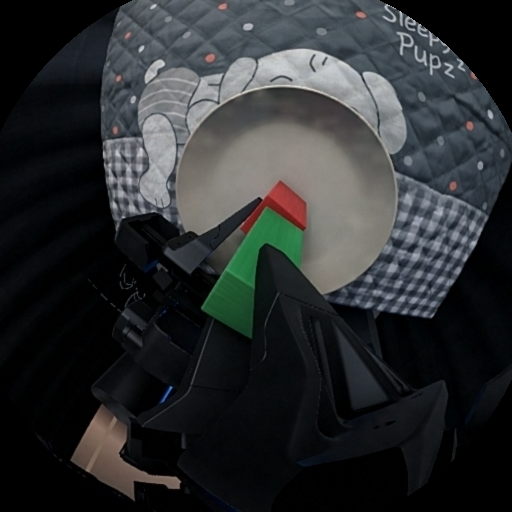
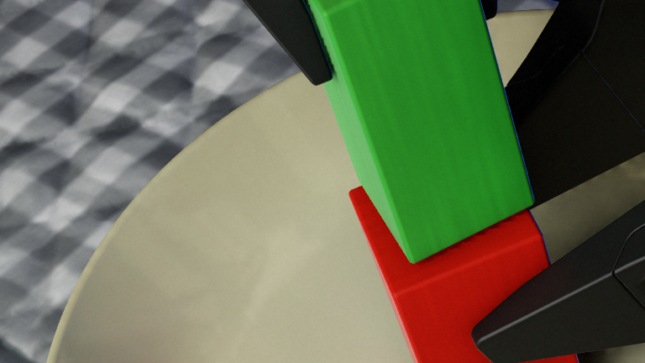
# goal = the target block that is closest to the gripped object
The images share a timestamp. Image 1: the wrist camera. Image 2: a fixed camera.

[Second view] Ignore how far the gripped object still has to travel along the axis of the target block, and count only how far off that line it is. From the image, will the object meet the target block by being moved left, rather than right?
Yes
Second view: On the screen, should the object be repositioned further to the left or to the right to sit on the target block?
It should be repositioned further to the left.
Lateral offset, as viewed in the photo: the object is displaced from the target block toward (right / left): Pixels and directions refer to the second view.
Right
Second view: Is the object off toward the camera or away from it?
away
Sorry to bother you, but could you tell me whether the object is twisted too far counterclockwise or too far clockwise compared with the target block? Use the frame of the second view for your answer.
Counterclockwise
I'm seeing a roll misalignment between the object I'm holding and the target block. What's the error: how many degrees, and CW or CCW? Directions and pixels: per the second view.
6° CCW
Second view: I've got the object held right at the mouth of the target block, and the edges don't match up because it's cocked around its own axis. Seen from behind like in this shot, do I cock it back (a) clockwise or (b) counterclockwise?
a
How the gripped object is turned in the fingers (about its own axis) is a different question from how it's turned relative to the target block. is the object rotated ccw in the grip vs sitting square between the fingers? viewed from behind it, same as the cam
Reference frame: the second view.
yes
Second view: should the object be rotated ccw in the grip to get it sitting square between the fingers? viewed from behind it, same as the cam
no
